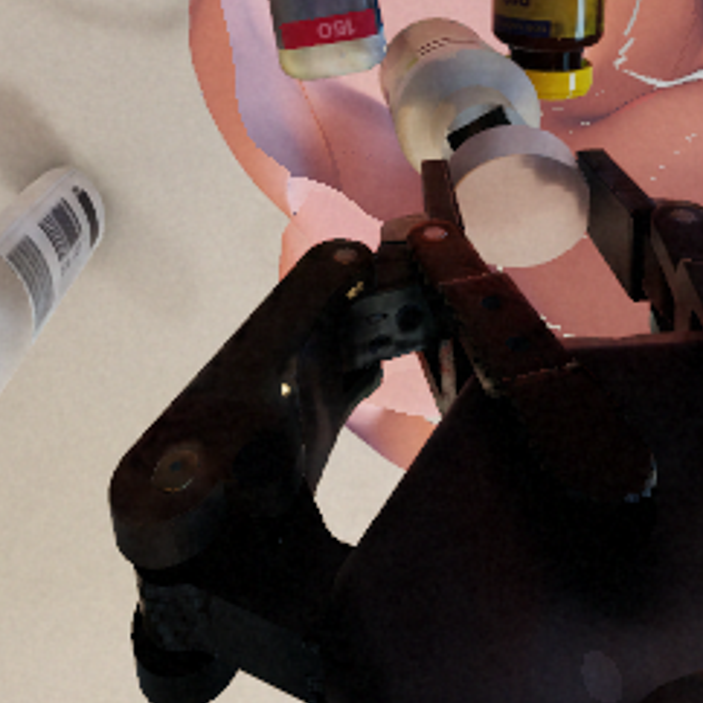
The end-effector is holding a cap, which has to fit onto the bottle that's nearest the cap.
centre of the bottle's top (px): (487, 146)
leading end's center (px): (509, 182)
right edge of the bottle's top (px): (532, 145)
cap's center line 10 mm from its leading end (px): (516, 206)
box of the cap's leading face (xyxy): [442, 124, 578, 234]
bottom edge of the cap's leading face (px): (504, 234)
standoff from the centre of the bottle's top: 26 mm
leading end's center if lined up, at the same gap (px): (513, 182)
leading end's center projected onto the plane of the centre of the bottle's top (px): (484, 146)
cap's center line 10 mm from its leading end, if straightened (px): (521, 199)
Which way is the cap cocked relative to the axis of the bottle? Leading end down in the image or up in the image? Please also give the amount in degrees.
up, 12.2°
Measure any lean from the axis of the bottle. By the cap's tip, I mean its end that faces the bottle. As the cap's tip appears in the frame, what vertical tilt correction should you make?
Tip tilted down
